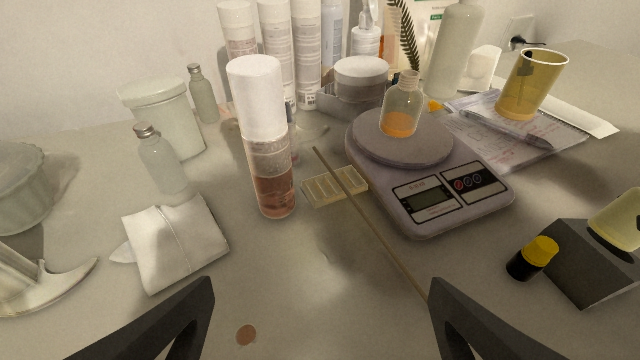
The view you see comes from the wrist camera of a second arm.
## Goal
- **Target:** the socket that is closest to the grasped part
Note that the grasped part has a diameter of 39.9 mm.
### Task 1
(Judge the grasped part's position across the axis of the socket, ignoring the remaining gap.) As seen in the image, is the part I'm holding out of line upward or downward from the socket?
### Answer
upward

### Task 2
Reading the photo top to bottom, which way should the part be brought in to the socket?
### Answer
Toward the bottom
